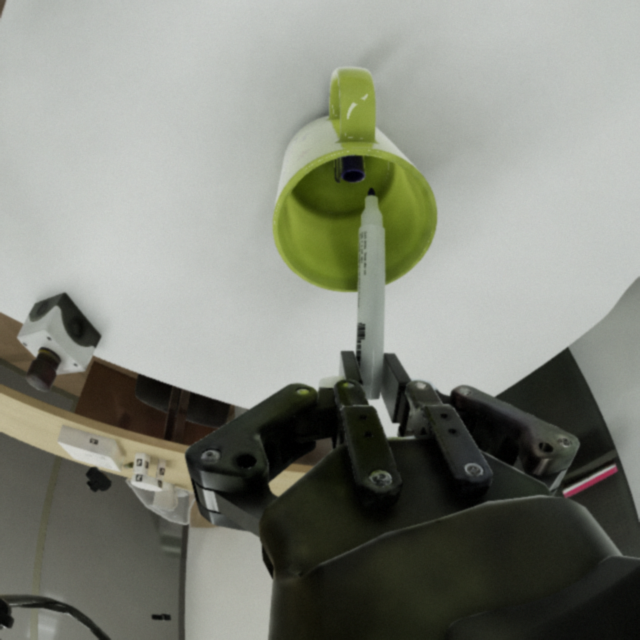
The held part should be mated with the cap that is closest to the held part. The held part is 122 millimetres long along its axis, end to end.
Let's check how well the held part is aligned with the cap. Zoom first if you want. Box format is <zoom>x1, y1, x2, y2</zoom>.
<zoom>320, 150, 420, 250</zoom>
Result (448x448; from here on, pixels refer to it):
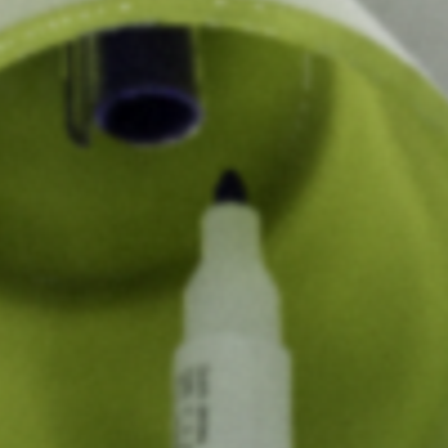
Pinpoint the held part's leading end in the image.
[230, 169]
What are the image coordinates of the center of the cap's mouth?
[149, 119]
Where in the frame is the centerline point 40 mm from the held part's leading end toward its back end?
[232, 441]
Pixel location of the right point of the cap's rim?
[196, 116]
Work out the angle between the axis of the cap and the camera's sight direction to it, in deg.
57.0 degrees
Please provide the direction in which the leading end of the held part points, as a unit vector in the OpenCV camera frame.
[0.05, -0.99, 0.14]
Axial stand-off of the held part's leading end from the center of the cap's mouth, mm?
12 mm
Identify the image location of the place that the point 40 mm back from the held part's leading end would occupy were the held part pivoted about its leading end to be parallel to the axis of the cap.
[253, 443]
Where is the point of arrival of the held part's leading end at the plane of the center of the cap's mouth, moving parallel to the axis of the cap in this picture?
[223, 100]
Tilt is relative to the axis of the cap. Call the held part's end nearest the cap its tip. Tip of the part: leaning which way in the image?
Right
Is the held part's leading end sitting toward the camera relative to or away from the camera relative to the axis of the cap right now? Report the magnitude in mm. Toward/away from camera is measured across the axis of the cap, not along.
Toward, 4 mm
